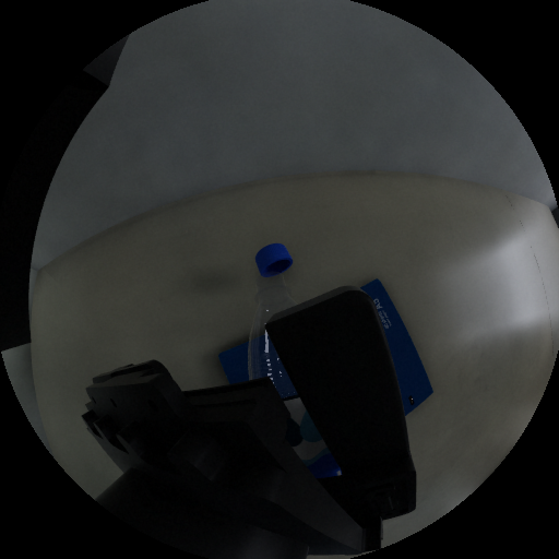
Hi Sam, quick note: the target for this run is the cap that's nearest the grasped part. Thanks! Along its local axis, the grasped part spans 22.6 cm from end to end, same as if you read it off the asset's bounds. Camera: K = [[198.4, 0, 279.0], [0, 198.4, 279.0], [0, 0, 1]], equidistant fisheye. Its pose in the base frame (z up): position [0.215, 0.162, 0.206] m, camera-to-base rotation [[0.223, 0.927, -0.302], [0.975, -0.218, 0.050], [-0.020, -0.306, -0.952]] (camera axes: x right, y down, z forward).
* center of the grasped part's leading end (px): [269, 280]
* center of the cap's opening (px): [276, 268]
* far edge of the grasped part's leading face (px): [272, 287]
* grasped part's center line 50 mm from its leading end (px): [282, 333]
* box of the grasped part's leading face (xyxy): [255, 271, 283, 288]
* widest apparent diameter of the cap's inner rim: 29 px
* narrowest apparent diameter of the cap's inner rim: 12 px
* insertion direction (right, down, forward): [-0.39, -0.85, 0.35]
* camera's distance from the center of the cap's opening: 17.7 cm
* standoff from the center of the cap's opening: 0.72 cm
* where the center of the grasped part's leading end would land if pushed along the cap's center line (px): [266, 273]

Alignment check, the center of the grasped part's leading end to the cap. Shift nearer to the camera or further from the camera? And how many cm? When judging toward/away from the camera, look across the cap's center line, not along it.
Hard to tell from this view: probably between 1.00 cm nearer and 0.10 cm further. I'd look again from closer, or from another side.

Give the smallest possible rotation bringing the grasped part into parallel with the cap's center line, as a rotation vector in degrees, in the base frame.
[-3, 12, 9]

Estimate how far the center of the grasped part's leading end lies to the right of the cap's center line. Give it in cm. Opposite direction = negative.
-1.05

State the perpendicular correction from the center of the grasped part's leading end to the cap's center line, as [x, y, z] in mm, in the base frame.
[-1.9, 10.1, 2.2]

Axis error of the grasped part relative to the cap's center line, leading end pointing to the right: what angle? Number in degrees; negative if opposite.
7.8

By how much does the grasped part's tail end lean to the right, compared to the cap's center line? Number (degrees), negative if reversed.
-7.8

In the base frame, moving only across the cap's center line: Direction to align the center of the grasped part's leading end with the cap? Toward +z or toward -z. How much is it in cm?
Hard to tell from this view: somewhere between 0.20 cm -z and 0.80 cm +z. I'd look again from closer, or from another side.

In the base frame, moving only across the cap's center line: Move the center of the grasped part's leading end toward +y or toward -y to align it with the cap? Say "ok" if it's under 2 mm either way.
+y

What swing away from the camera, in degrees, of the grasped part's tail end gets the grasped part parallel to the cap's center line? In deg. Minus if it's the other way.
13.3
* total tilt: 15.4°
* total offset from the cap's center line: 1.05 cm
